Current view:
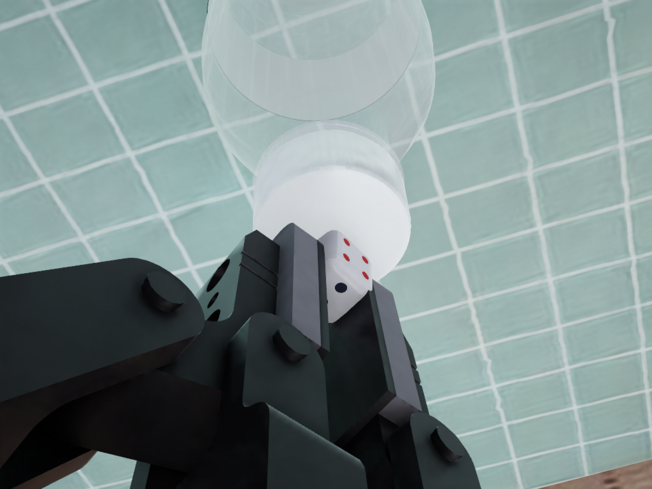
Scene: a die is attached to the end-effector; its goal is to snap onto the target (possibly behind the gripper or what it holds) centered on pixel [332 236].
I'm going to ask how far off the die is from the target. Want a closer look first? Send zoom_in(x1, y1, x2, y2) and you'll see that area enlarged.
zoom_in(190, 90, 480, 380)
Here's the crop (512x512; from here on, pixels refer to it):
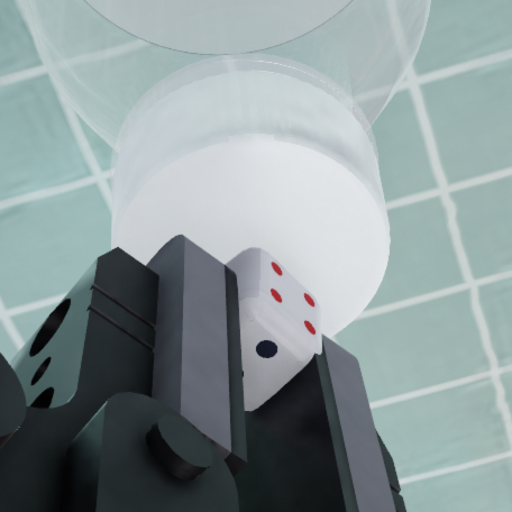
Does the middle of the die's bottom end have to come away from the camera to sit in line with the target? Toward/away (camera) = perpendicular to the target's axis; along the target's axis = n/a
No
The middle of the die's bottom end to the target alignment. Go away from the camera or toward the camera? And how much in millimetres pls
Toward, 2 mm
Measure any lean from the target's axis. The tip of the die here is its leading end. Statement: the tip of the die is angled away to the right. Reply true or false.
true
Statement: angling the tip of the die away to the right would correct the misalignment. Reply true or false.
false
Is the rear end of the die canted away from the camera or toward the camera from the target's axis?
Toward
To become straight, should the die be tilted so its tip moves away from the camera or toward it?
It should be tilted so its tip moves toward the camera.
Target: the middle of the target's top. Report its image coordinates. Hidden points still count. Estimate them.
[251, 258]
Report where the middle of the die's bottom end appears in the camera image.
[252, 298]
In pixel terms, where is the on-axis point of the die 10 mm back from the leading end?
[250, 353]
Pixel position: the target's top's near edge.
[242, 138]
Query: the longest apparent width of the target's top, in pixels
279 px
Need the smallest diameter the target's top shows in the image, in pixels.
226 px
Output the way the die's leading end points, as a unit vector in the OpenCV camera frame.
[0.03, -0.53, 0.85]
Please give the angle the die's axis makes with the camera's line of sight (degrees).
33 degrees
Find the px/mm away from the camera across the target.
7.6
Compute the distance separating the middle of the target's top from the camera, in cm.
14.5 cm
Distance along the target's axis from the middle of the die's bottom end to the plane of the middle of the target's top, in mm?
4 mm
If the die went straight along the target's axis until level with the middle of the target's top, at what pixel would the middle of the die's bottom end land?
[250, 276]
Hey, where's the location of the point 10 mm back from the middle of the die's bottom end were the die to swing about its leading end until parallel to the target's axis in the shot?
[257, 359]
